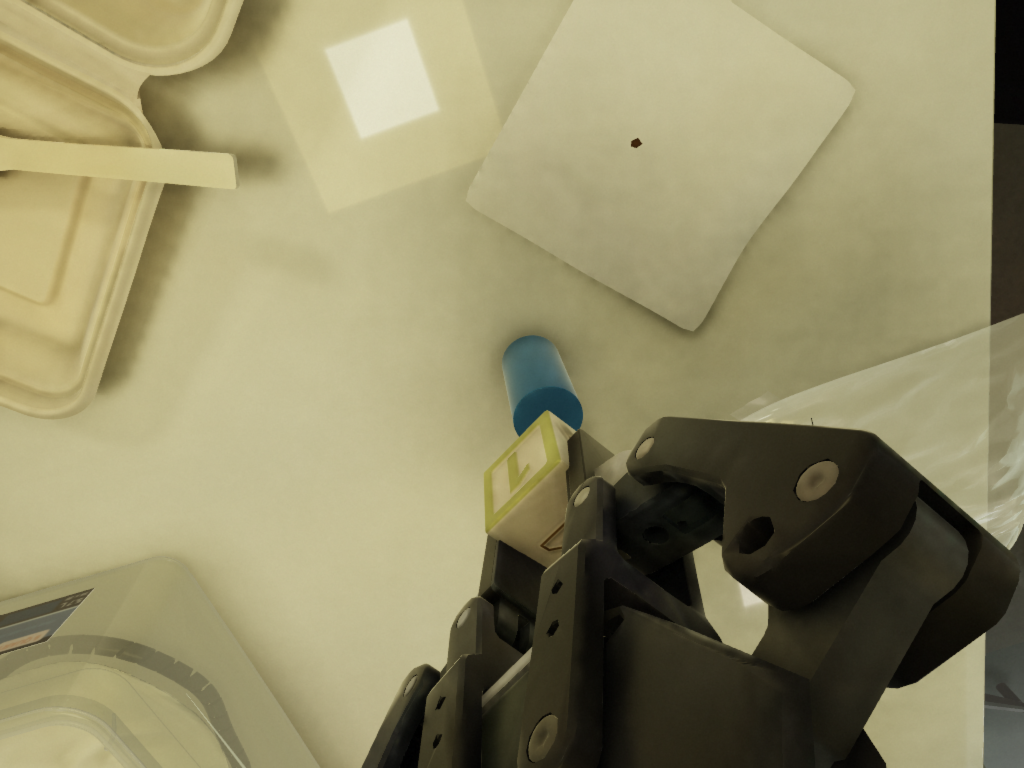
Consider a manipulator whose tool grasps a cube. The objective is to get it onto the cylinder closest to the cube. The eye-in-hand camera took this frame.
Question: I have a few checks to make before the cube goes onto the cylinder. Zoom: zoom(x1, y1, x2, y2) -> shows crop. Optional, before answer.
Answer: zoom(420, 290, 710, 580)
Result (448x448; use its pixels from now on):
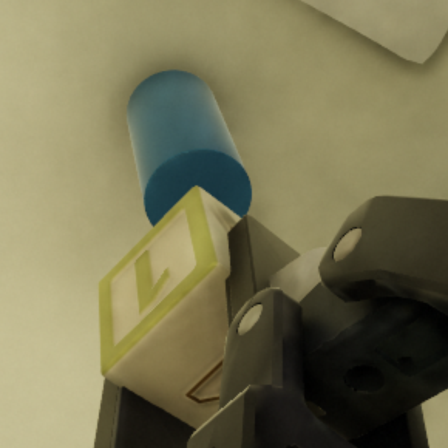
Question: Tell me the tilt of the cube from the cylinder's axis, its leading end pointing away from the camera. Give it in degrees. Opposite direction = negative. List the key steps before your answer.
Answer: Leading end at (201,274)
20 mm back along its center line: (215,333)
If it were straight, that would be at (218,333)
The difference has a component of 1.4 px towards the camera
At about 4.48 px/mm, that's 1.4 / 4.48 = 0.3 mm
Its rear end leans asin(0.3 / 20) = 1° that way, so its leading end points away from the camera
So: 1
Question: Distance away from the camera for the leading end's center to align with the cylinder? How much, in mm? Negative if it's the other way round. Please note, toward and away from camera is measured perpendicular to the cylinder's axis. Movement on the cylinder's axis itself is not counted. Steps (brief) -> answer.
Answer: Leading end at (201,274), cylinder at (198,199)
Gap along the axis ≈ 59.8 mm
Pushed straight on, it lands at (166,148)
Its miss has a component of 58.0 px towards the camera
Scale that way ≈ 3.41 px/mm
Offset = 58.0 / 3.41 = 17.0 mm
So: 17.0
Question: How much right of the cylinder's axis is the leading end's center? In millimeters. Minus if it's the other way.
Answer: -4.1
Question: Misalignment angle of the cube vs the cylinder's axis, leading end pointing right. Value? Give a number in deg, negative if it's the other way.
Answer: 1
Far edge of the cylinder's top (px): (211,244)
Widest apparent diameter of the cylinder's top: 109 px
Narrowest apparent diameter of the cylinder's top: 94 px
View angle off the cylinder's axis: 29°
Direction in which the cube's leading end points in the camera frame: [-0.07, -0.41, 0.91]
